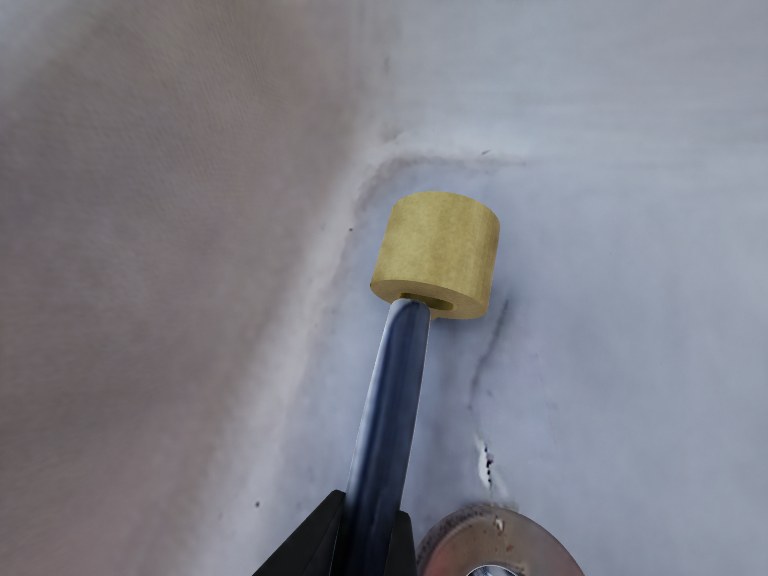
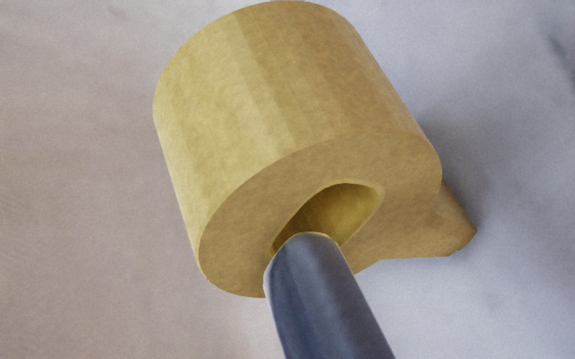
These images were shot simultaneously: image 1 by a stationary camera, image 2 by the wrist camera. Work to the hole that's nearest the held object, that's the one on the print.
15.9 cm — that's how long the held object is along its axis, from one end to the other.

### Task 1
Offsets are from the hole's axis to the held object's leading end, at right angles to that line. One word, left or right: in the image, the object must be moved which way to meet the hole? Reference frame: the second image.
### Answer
right

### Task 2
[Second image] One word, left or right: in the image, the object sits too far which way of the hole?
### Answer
left

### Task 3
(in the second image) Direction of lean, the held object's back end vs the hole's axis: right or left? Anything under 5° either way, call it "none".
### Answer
none

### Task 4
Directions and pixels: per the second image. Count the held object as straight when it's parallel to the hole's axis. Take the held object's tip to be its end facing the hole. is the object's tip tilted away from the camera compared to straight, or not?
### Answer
yes

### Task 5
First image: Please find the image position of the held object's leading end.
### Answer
(412, 300)

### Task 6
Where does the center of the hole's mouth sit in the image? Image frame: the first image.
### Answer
(425, 301)

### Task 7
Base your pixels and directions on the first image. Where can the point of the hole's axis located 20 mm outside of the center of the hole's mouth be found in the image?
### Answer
(411, 364)

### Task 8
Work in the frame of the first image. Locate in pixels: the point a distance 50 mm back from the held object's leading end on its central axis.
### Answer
(374, 488)

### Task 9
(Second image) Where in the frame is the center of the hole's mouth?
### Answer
(324, 225)

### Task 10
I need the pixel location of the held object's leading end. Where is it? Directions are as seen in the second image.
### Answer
(292, 248)

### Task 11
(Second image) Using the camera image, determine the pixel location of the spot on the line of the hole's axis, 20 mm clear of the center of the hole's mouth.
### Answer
(383, 352)

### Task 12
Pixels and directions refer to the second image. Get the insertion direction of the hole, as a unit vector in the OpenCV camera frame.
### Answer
[-0.33, -0.74, 0.59]

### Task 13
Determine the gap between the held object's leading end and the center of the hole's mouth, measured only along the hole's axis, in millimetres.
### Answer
1 mm

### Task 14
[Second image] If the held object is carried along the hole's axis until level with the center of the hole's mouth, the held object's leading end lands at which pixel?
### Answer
(288, 239)

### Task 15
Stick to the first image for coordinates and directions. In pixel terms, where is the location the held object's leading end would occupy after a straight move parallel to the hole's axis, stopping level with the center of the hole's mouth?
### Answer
(413, 296)

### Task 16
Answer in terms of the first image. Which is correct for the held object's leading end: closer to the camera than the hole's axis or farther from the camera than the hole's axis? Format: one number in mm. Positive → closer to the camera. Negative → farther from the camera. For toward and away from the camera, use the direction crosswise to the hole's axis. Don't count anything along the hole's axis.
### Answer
4

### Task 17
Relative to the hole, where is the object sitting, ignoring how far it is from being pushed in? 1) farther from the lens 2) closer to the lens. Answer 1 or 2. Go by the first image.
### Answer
2

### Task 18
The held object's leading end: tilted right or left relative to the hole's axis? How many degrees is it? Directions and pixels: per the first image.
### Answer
Left, 2°

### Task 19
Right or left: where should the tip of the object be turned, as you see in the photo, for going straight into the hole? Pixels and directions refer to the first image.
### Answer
right
